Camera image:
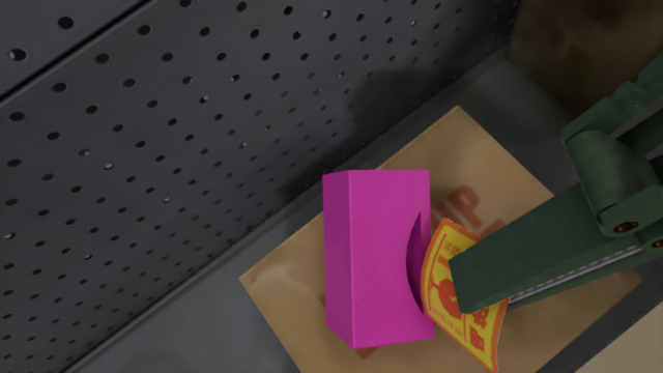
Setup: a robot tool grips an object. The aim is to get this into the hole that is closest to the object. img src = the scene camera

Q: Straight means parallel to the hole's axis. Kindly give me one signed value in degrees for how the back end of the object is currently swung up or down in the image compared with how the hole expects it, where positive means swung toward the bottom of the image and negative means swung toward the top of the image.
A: +16°

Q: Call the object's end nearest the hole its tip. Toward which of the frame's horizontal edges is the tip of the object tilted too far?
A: Toward the top edge

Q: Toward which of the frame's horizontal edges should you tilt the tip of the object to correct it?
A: Toward the bottom edge

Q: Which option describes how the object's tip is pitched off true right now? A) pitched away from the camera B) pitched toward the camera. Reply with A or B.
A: B

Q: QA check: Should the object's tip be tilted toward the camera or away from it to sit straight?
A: The tip should be tilted 13° away from the camera.
